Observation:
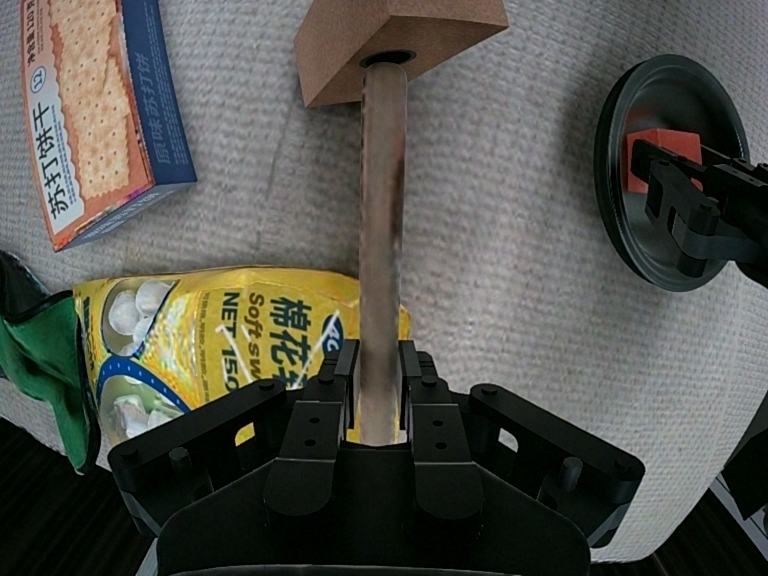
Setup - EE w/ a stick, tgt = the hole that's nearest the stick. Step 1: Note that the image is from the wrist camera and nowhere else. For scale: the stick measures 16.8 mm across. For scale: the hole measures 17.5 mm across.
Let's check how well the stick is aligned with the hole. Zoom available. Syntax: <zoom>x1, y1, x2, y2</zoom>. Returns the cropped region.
<zoom>260, 0, 520, 260</zoom>
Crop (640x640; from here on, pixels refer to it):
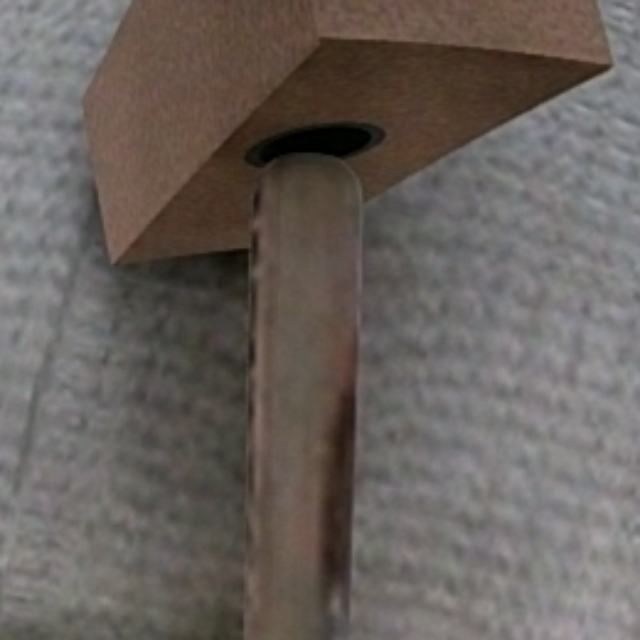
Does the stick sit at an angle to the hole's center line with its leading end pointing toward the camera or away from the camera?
Away
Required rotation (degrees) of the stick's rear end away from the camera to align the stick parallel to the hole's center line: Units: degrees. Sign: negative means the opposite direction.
2
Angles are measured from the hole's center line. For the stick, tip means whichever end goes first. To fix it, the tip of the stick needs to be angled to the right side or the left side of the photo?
It needs to be angled to the left side.
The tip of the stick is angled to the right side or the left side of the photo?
It is angled to the right side.
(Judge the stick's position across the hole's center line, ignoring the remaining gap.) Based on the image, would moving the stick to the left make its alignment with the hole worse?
Yes
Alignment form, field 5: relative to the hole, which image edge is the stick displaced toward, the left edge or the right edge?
Left edge
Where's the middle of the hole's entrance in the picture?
[314, 146]
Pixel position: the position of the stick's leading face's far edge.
[310, 176]
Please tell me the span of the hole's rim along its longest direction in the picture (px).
115 px
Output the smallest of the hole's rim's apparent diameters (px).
33 px
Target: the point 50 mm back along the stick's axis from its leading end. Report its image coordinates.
[300, 479]
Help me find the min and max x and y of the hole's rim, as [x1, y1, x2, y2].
[258, 126, 371, 164]
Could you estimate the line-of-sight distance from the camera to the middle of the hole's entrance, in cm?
15.0 cm
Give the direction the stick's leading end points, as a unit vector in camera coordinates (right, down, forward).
[0.02, -0.96, -0.27]
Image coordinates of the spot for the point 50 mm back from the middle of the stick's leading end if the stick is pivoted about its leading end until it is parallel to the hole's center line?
[367, 474]
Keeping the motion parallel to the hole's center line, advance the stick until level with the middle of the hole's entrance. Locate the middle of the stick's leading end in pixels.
[305, 149]
